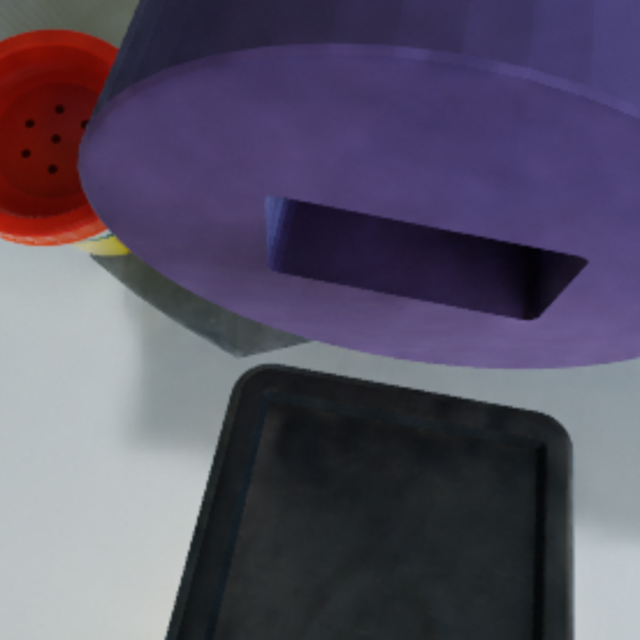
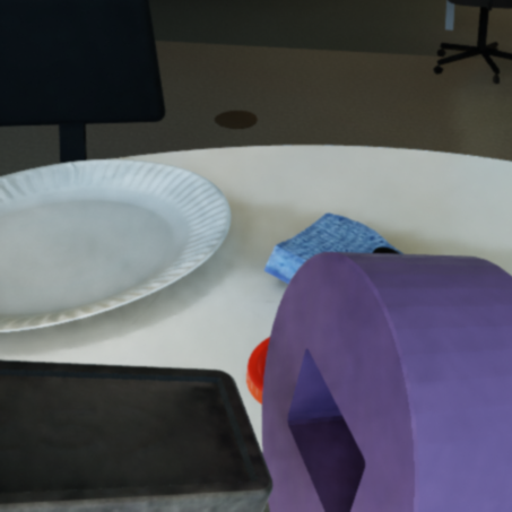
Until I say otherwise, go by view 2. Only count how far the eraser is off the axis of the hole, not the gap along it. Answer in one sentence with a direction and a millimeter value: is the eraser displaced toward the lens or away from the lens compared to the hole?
It is displaced 2.7 mm away from the lens.
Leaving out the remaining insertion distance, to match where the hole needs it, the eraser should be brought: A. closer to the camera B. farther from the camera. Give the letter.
A
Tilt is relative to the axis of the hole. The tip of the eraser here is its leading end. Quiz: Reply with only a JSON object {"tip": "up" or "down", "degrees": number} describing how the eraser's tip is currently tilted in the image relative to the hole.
{"tip": "down", "degrees": 4.9}
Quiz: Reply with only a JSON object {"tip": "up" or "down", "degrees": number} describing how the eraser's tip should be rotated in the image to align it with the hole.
{"tip": "up", "degrees": 4.9}
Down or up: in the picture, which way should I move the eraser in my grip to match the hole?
up
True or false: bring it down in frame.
False
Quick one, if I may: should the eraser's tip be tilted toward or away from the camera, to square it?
Toward
